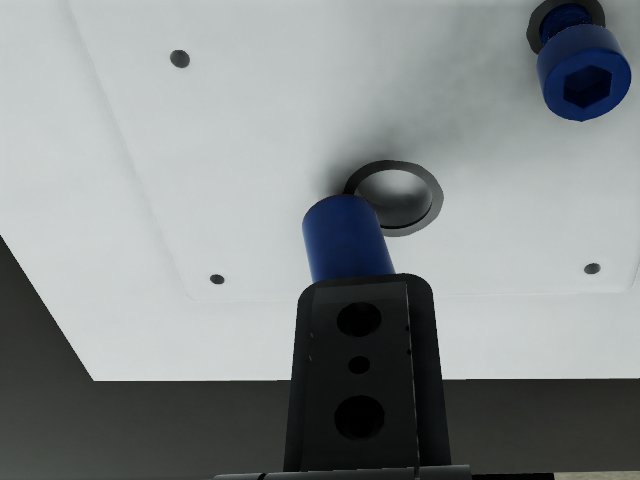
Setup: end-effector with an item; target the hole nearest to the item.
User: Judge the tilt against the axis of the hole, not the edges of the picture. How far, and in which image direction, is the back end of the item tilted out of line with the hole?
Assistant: 13° to the right
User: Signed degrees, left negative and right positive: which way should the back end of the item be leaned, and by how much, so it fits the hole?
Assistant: -13°
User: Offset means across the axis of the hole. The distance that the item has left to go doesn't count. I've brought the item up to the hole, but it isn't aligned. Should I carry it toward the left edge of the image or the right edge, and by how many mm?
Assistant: The right edge, 11 mm
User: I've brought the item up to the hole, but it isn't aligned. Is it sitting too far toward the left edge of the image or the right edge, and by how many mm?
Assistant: The left edge, 11 mm
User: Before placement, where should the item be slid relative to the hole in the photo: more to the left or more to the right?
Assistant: It should be slid more to the right.
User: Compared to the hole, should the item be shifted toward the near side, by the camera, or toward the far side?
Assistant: Toward the near side, 2 mm.
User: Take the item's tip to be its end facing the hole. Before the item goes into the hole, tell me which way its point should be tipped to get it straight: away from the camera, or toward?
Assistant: Toward
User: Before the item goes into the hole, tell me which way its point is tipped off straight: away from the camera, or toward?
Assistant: Away
